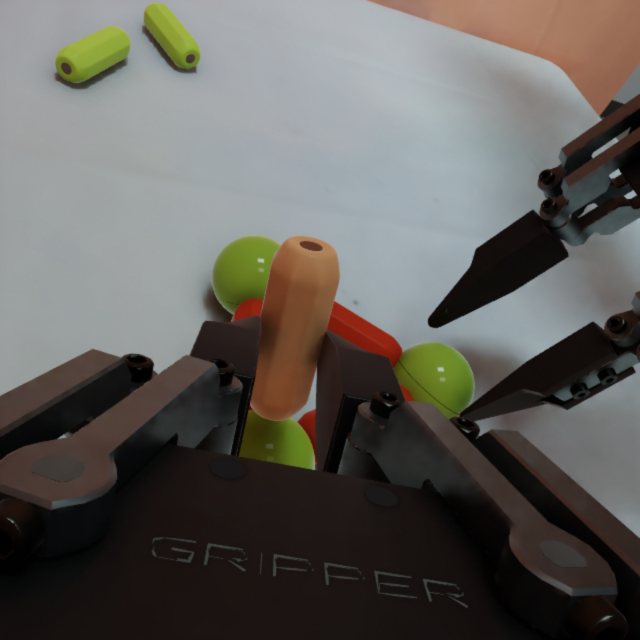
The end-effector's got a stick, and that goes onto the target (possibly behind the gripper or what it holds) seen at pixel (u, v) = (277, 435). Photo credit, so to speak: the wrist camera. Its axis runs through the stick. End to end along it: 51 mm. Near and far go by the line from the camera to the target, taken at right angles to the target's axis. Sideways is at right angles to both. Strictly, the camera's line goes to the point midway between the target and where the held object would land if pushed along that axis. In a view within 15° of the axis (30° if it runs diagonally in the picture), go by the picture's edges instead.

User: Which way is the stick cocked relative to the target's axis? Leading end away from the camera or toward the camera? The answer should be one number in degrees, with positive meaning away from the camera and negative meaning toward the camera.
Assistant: -16
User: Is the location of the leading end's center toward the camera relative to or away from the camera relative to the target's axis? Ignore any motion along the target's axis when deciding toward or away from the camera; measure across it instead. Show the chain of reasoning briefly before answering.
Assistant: Leading end at (273, 408), target at (277, 435)
Gap along the axis ≈ 13.7 mm
Pushed straight on, it lands at (259, 432)
Its miss has a component of 6.5 px toward the camera
Scale that way ≈ 2.74 px/mm
Offset = 6.5 / 2.74 = 2.4 mm
Answer: Toward
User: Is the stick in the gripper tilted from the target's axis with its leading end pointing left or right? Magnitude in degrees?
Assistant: Right, 13°
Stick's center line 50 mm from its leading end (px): (310, 247)
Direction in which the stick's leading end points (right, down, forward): [-0.22, 0.87, 0.44]
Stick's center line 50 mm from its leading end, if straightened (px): (337, 291)
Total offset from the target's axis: 5.7 mm
